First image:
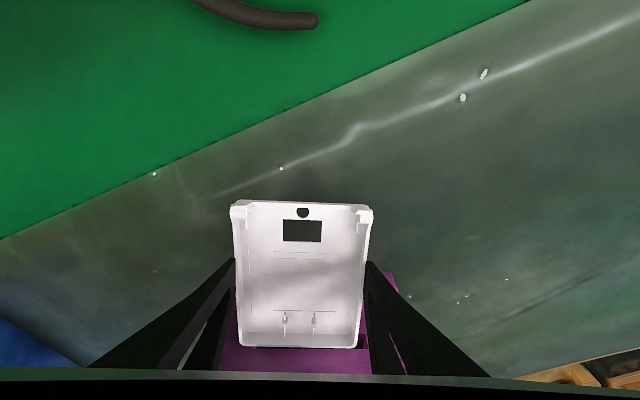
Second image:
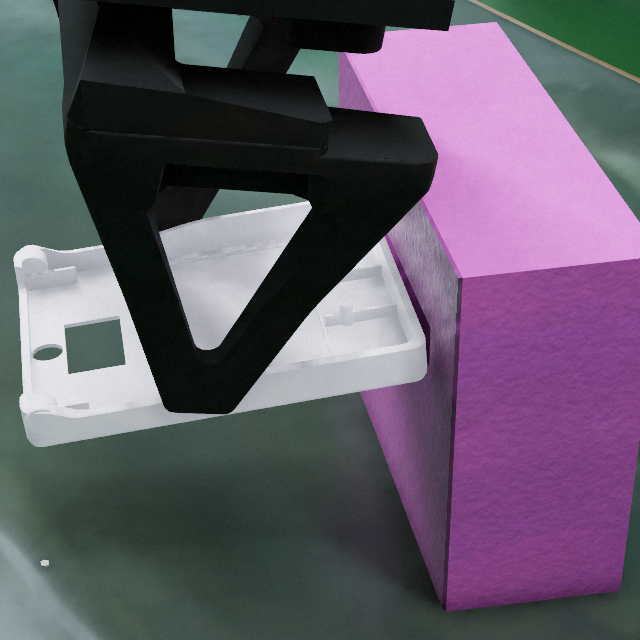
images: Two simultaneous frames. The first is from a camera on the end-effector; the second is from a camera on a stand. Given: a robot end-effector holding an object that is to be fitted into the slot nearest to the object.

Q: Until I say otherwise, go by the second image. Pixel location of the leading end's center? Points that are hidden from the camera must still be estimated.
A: [396, 279]
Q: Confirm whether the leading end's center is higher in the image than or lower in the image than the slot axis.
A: Lower
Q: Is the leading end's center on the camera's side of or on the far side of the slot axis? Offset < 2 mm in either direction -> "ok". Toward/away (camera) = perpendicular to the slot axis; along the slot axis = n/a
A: Camera's side
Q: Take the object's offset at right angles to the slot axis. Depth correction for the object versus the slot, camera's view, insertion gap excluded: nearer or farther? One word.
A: farther
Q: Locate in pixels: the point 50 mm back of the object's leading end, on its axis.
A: [182, 315]
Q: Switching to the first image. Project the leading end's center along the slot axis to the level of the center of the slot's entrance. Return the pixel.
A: [298, 342]
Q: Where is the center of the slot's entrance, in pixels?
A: [310, 340]
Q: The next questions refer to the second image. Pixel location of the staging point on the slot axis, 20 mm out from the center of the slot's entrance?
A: [310, 275]
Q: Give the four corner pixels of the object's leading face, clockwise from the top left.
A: [367, 192], [428, 342], [430, 378], [369, 225]
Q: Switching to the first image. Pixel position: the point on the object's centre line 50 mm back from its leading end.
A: [300, 269]
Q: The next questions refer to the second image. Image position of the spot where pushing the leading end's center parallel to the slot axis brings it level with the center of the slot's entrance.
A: [400, 278]
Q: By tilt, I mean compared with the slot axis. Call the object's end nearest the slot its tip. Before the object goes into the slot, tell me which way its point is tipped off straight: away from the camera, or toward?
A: Toward
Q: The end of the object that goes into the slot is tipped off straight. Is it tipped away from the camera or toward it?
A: toward
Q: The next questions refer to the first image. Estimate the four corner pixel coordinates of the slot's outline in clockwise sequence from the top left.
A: [254, 332], [365, 333], [368, 348], [251, 348]
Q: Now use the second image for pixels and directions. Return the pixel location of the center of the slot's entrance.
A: [393, 266]
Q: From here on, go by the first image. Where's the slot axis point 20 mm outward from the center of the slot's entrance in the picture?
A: [310, 316]
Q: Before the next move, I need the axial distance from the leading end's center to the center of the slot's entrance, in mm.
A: 0.9 mm
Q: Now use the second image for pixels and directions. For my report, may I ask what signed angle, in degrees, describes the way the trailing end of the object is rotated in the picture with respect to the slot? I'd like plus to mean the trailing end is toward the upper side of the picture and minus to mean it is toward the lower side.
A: -3°
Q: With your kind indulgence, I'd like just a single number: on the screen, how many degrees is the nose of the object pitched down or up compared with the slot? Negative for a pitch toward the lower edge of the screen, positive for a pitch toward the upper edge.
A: +3°
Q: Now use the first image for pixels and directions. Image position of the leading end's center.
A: [298, 340]
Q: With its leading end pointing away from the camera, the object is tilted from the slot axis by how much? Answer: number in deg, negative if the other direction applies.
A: -5
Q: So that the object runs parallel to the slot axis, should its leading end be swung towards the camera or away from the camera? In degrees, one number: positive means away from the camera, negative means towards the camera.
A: +5
